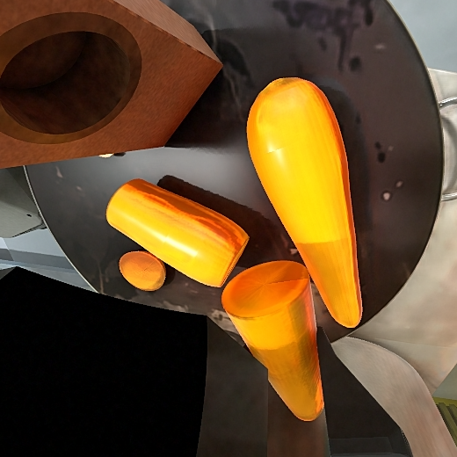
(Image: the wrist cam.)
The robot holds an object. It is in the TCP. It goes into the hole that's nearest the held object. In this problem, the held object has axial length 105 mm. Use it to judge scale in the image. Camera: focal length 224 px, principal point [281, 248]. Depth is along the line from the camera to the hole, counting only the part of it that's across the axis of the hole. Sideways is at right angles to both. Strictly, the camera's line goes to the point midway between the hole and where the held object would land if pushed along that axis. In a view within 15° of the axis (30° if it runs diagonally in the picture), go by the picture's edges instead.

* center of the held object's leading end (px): [264, 284]
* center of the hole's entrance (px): [77, 89]
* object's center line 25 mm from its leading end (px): [277, 320]
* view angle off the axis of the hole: 57.3 deg
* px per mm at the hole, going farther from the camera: 2.2
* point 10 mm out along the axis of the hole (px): [100, 113]
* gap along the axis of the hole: 0.1073 m
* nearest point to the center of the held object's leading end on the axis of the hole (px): [266, 282]
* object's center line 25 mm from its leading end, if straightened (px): [296, 315]
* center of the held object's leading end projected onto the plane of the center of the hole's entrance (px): [74, 90]
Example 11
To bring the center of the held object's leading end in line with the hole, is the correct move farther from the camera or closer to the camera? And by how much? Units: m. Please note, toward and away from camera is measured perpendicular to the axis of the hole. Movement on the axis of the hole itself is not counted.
0.0003 m farther
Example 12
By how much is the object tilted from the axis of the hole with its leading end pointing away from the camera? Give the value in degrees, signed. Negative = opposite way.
-16.4
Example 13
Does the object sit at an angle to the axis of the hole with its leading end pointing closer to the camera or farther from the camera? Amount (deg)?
16.4 deg closer
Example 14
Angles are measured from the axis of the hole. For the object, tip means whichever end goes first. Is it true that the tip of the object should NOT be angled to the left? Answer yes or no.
no
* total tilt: 26.3 deg
